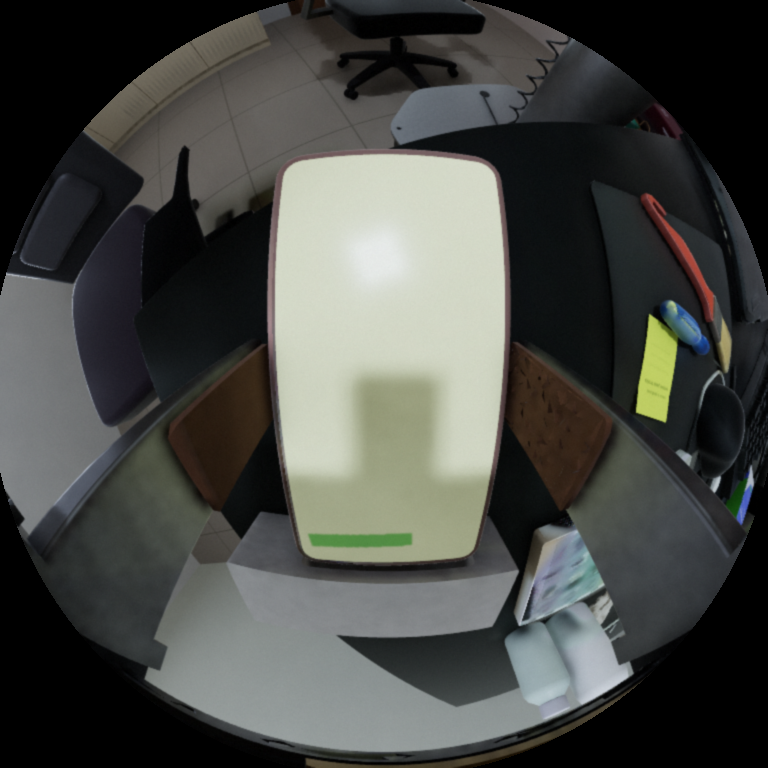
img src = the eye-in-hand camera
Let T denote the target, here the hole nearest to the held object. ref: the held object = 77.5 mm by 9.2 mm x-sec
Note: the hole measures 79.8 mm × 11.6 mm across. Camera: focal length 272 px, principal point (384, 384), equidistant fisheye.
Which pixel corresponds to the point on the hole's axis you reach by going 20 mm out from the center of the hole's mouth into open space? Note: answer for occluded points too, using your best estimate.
(389, 531)
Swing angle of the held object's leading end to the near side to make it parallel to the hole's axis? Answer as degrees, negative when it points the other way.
2
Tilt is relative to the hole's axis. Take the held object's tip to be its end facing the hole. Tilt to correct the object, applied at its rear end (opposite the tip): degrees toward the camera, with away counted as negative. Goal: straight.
-2°
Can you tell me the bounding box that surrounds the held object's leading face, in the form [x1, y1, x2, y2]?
[308, 550, 463, 567]
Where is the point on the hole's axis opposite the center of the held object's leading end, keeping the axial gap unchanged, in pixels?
(388, 554)
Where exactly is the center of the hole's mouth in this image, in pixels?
(388, 562)
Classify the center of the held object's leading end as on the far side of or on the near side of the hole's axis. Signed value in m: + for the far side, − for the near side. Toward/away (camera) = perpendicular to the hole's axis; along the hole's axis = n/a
-0.0039
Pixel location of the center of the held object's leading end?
(387, 560)
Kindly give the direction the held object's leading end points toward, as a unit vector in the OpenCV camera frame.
[0.00, 0.98, 0.19]
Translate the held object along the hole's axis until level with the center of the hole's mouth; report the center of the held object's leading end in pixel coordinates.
(387, 568)
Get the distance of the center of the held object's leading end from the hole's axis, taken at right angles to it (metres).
0.0039
